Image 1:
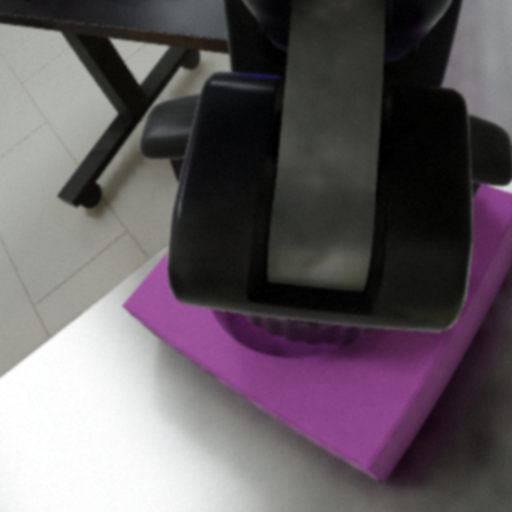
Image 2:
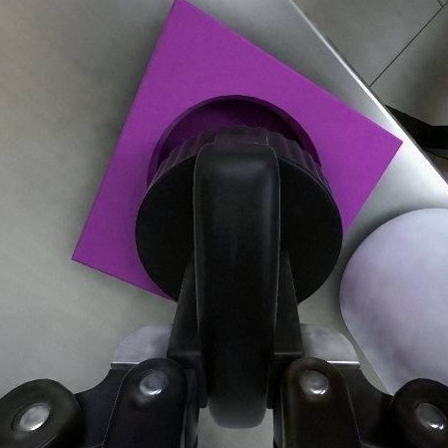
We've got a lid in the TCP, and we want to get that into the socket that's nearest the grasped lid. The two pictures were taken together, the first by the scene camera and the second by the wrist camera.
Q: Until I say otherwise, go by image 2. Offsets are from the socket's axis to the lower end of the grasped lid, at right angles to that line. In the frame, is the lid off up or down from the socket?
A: down
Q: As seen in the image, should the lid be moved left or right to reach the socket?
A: Left
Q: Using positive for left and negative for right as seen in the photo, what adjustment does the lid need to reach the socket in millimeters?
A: +1 mm
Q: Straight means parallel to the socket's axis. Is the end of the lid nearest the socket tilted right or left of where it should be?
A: right
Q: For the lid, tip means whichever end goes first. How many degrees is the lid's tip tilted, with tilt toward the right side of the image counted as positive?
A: 4°
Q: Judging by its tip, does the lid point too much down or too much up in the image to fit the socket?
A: up
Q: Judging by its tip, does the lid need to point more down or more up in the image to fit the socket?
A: down
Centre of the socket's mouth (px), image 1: (303, 258)
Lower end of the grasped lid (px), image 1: (319, 240)
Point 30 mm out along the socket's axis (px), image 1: (275, 210)
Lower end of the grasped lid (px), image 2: (241, 217)
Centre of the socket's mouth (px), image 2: (237, 191)
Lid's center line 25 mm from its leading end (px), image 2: (239, 257)
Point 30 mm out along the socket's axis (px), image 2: (241, 208)
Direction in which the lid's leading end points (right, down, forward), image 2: [-0.01, -0.60, 0.80]
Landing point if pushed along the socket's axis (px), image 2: (239, 211)
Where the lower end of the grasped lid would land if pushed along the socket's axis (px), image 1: (327, 255)
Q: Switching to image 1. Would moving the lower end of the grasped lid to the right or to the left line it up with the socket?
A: Left
